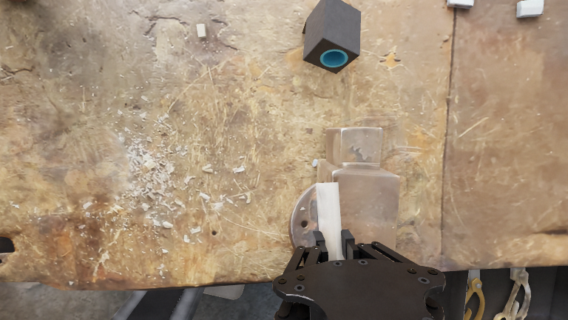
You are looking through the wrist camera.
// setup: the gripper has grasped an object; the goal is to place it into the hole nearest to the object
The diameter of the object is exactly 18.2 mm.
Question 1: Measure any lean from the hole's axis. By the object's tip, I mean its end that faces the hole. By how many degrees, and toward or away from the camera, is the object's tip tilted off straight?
12 degrees, toward the camera.
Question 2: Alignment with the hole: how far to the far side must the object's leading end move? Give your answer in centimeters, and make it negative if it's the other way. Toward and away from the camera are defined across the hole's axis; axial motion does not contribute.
0.00
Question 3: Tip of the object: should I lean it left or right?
Right.
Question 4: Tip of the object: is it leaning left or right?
Left.
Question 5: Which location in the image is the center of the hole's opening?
(333, 58)
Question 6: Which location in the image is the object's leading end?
(326, 182)
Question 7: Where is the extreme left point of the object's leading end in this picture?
(315, 182)
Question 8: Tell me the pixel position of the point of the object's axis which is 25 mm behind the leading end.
(328, 212)
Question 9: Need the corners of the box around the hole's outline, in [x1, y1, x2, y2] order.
[322, 51, 345, 65]
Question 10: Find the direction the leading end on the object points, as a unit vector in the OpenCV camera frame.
[-0.05, -1.00, 0.06]
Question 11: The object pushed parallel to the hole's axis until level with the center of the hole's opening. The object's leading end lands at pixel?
(334, 58)
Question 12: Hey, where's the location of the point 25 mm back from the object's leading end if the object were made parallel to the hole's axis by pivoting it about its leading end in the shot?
(325, 213)
